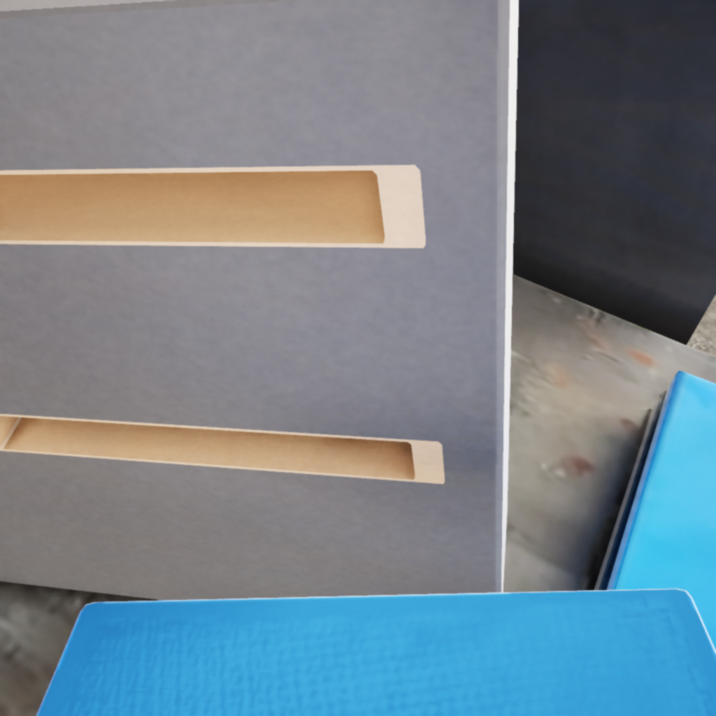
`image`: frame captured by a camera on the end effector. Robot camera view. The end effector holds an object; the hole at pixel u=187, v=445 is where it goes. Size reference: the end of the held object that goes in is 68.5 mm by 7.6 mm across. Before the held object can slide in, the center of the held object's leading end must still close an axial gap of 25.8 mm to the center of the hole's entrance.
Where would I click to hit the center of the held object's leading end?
[385, 609]
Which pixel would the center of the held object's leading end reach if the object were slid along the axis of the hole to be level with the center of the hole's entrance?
[414, 433]
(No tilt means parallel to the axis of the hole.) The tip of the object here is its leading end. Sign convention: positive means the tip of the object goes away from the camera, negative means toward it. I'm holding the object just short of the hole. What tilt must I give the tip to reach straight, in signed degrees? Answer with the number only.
-14.5
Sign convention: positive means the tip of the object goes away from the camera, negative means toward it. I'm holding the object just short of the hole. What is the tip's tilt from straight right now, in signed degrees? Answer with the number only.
14.5
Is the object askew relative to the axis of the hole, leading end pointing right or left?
Left
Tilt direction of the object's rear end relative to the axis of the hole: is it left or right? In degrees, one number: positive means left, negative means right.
-5.0
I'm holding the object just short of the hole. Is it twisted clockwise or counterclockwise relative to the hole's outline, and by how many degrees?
Clockwise, 3.3 degrees.
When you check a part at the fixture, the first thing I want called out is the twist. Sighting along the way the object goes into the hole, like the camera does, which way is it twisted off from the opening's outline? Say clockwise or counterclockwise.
clockwise
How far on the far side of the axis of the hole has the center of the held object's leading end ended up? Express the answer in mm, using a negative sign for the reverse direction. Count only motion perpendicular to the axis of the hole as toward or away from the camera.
-19
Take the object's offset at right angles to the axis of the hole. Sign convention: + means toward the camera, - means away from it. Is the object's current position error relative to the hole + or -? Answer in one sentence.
The error is +.
